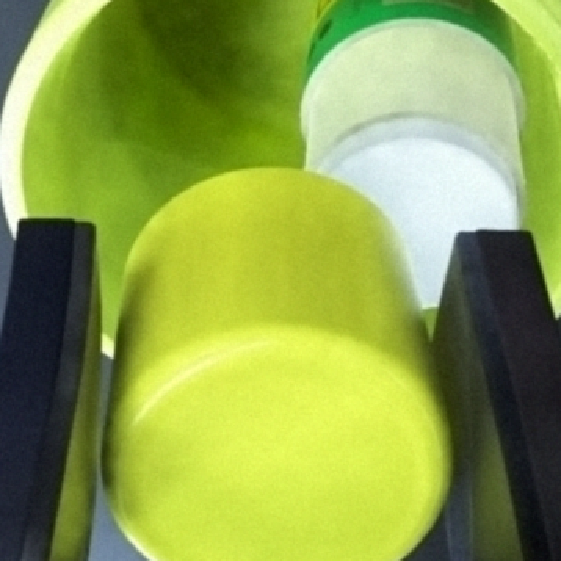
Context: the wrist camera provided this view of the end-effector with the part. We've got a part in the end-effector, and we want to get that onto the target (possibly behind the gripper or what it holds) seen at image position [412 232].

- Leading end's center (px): (268, 297)
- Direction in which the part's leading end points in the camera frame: [-0.01, -0.54, 0.84]
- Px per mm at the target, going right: 8.5
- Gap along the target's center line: 18.8 mm
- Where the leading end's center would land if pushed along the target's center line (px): (281, 195)

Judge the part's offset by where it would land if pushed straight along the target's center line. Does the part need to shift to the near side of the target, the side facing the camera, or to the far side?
far

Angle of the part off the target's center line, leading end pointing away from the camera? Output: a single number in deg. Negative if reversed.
7

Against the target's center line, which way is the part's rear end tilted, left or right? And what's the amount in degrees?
Right, 6°
